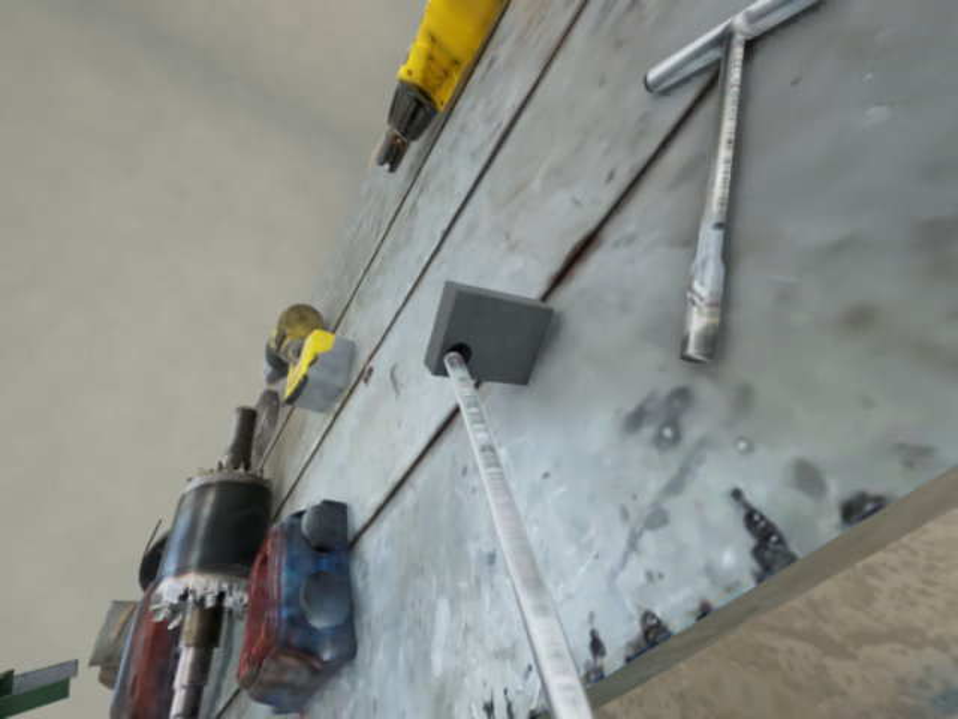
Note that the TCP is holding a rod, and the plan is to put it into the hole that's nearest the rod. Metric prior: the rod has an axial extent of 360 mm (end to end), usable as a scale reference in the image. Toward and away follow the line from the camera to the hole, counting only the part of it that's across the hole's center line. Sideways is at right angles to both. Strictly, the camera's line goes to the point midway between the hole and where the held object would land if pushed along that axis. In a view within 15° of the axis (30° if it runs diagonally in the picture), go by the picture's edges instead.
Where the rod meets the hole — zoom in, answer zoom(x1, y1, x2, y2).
zoom(360, 290, 510, 440)
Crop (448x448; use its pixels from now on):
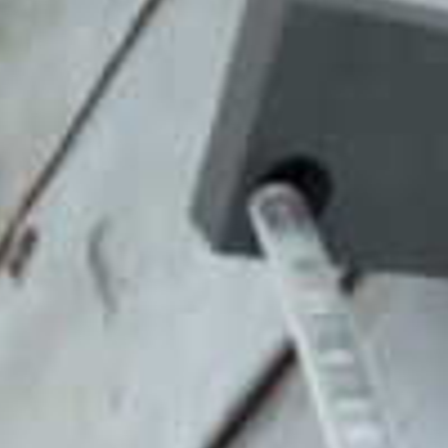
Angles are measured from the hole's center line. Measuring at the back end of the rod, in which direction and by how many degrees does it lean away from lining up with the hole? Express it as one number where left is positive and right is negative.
+10°
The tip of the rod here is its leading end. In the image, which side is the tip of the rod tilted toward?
Right
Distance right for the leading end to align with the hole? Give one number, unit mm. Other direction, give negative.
3.5
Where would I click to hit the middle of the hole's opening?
(293, 196)
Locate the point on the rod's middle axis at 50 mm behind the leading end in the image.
(323, 365)
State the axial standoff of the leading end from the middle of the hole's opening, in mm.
1.3 mm
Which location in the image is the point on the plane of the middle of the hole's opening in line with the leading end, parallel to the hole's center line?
(273, 203)
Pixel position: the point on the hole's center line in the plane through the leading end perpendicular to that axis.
(295, 199)
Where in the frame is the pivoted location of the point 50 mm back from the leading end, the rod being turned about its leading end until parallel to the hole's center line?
(386, 344)
